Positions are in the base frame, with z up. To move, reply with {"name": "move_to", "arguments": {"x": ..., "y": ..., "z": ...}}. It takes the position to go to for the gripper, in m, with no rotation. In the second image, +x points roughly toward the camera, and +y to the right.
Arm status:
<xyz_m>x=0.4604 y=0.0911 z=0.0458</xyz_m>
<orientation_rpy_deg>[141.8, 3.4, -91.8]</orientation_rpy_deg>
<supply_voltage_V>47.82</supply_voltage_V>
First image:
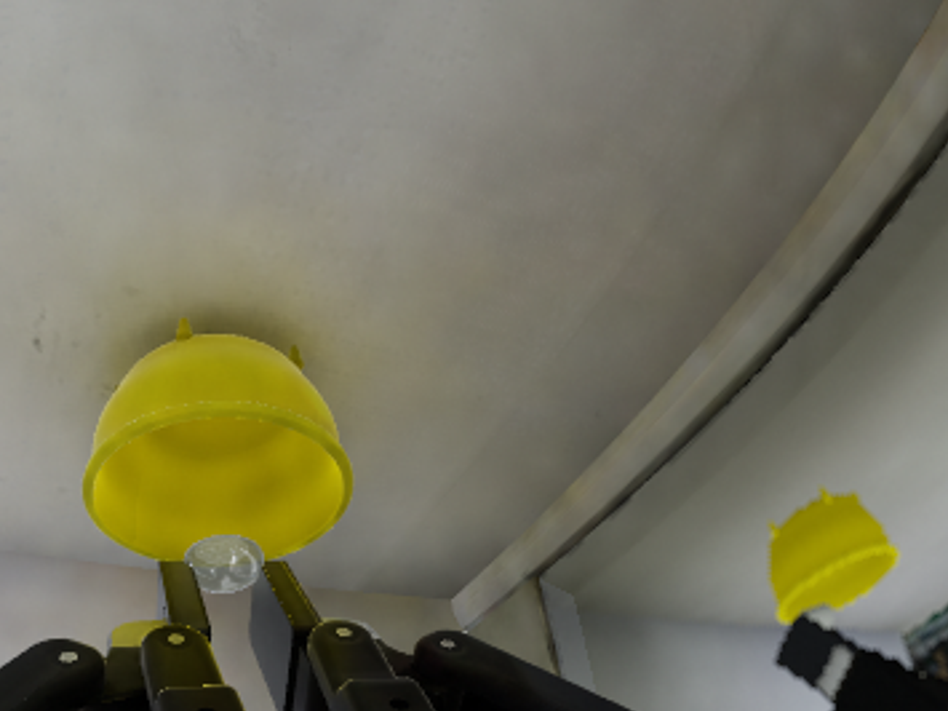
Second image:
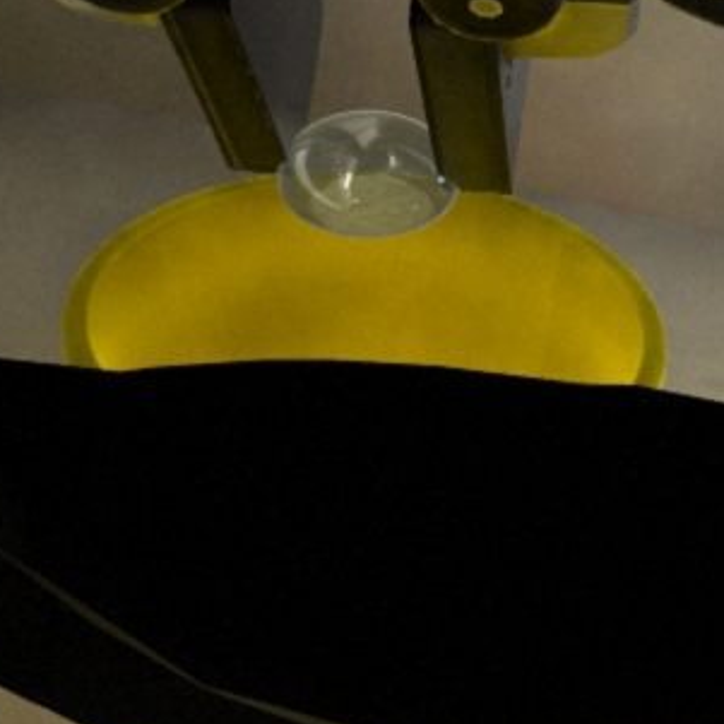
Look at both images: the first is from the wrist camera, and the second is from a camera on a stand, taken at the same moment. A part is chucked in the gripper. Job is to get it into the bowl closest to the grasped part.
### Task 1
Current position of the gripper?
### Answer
x=0.4604 y=0.0911 z=0.0458
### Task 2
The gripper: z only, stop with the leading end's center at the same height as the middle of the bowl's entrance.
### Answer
{"name": "move_to", "arguments": {"x": 0.4604, "y": 0.0911, "z": 0.0429}}
